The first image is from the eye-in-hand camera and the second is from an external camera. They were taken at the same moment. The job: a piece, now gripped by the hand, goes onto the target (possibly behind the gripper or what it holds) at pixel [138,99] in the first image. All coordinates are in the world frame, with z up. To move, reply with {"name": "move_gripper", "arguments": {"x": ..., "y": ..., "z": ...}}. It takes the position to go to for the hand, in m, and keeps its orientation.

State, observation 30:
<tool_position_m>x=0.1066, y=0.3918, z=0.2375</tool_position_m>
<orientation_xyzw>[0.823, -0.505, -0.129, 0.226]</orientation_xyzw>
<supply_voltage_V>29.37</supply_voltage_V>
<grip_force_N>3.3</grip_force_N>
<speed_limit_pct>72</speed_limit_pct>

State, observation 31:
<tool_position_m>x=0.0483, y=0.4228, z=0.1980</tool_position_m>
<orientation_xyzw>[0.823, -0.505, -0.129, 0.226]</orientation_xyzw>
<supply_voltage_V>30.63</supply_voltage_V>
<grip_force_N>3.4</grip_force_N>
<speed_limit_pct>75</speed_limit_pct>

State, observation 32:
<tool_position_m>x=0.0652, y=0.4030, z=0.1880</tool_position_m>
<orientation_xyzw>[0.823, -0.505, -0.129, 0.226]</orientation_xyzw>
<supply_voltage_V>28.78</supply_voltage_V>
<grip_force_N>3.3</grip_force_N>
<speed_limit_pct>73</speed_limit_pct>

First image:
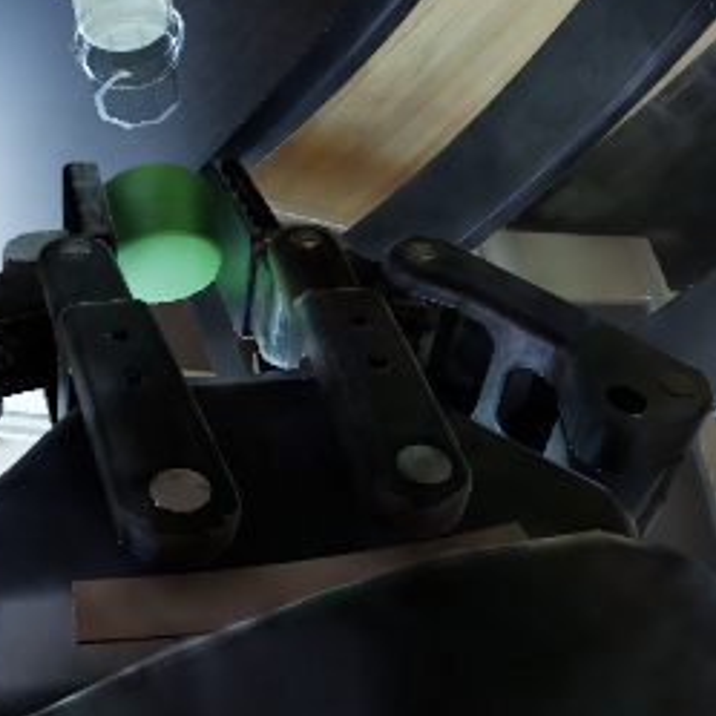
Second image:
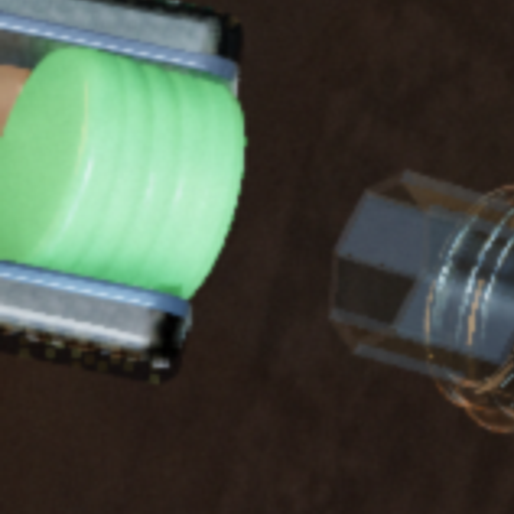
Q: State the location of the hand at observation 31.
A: x=0.0483, y=0.4228, z=0.1980

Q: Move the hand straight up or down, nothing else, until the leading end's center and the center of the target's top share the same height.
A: {"name": "move_gripper", "arguments": {"x": 0.0652, "y": 0.4030, "z": 0.1620}}
